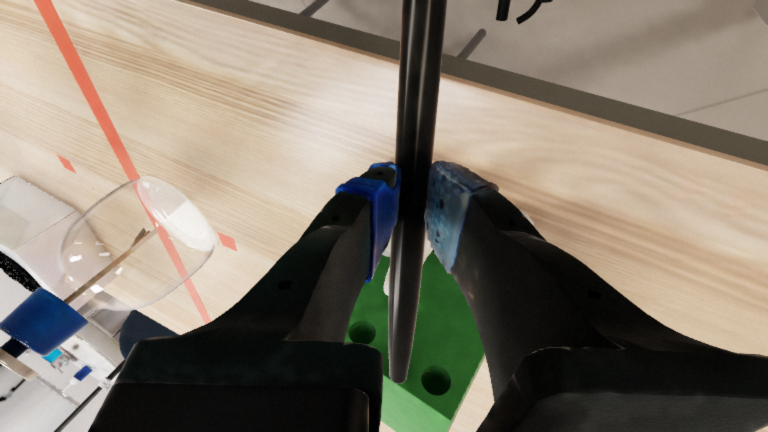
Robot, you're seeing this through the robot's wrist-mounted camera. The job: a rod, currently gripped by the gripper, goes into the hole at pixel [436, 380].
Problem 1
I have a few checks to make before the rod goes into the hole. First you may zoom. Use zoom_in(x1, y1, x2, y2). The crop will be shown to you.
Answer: zoom_in(320, 252, 500, 432)
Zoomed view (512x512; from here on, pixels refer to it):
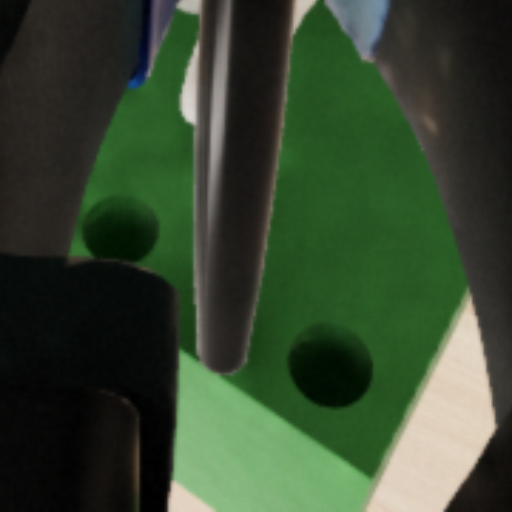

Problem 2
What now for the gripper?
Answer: Tilt the rod's rear end 4° to the right and 18° nearer to the camera, pivoting on its leading end. Shift the rod 15.9 mm to the right and 9.9 mm further from the camera. Then push it straight in.
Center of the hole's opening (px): [330, 364]
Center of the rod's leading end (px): [221, 361]
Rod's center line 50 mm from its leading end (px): [242, 74]
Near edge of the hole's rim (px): [323, 406]
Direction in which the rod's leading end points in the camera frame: [-0.03, 0.90, 0.43]
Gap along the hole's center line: 14.3 mm
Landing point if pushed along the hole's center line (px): [217, 400]
